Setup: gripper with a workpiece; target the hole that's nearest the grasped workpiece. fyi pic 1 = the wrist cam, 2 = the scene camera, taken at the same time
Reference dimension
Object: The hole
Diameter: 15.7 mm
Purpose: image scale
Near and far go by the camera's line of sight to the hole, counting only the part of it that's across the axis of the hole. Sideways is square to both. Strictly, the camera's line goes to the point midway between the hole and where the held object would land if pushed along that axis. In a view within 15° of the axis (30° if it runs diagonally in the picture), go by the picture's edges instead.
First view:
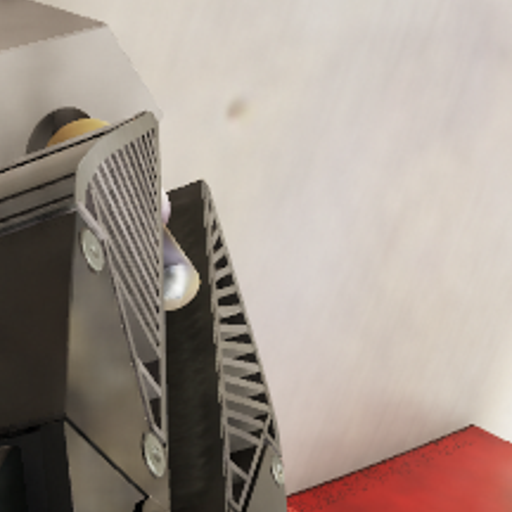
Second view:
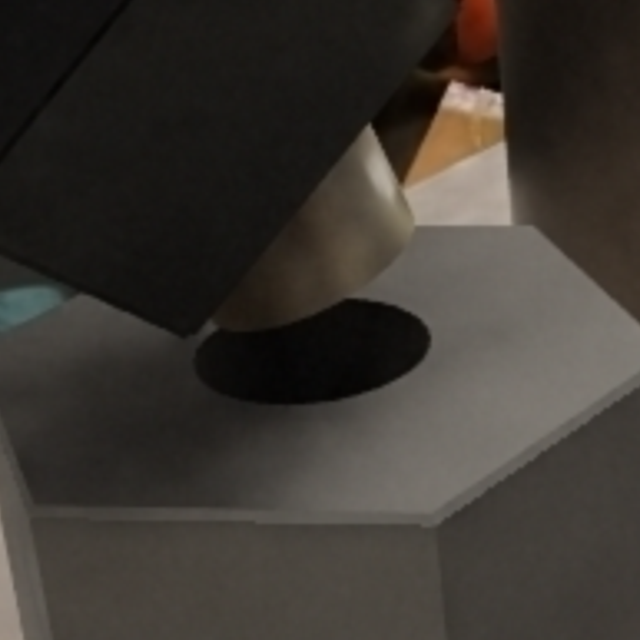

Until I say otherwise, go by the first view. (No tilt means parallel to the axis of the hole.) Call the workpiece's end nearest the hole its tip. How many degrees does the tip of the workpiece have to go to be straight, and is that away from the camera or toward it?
10°, toward the camera

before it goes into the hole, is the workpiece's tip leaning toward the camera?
no
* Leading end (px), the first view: [83, 156]
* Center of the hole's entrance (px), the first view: [62, 148]
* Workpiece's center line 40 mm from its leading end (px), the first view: [169, 281]
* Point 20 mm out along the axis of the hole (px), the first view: [130, 182]
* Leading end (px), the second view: [309, 262]
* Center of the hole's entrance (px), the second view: [312, 348]
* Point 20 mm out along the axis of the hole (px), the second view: [279, 62]
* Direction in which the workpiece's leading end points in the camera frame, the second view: [0.37, 0.81, 0.46]
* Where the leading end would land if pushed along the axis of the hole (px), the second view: [319, 346]
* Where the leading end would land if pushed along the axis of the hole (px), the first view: [64, 146]
